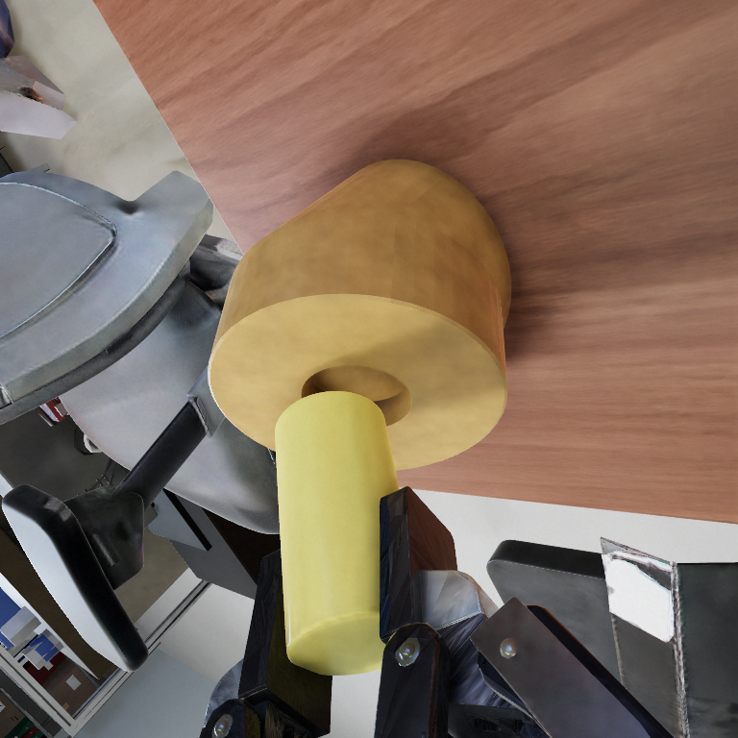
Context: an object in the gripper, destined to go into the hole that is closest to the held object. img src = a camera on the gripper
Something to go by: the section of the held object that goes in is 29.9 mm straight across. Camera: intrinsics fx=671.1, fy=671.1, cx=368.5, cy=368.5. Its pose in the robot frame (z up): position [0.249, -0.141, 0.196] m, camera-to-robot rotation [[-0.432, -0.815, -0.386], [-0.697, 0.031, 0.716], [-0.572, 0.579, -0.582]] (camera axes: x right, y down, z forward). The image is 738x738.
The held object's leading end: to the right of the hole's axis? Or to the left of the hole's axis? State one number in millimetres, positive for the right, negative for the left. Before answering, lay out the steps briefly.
Leading end at (330, 427), hole at (356, 399)
Gap along the axis ≈ 10.1 mm
Pushed straight in, it lands at (333, 397)
Its miss has a component of 22.6 px to the left
Scale that way ≈ 3.57 px/mm
Offset = 22.6 / 3.57 = 6.3 mm
Answer: -6.3

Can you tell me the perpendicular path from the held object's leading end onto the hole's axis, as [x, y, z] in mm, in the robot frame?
[-3.3, -4.3, -3.3]

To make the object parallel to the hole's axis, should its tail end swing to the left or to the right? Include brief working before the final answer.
Leading end at (330, 427)
50 mm back along its center line: (353, 601)
If it were straight, that would be at (308, 615)
The difference has a component of 42.9 px to the right
At about 4.51 px/mm, that's 42.9 / 4.51 = 9.5 mm
Its tail end leans asin(9.5 / 50) = 11° that way, so its leading end points to the left
Answer: left

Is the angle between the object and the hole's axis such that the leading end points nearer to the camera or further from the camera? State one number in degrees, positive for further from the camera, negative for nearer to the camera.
9

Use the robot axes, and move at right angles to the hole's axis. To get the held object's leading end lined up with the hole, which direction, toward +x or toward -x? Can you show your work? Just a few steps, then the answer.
Move to the right ≈ 6.3 mm, along [-0.53, -0.67, -0.53]
Move further from the camera ≈ -0.1 mm, along [-0.76, 0.65, -0.06]
x: 6.3 × -0.53 + -0.1 × -0.76 = -3.3 mm
Answer: -x

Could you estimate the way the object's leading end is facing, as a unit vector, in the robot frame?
[0.36, 0.58, -0.73]

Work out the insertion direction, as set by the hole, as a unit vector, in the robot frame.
[0.38, 0.37, -0.85]
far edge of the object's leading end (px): (328, 462)
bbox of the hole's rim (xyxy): [301, 365, 412, 429]
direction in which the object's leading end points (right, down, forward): [-0.14, -0.70, 0.70]
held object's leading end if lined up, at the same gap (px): (353, 430)
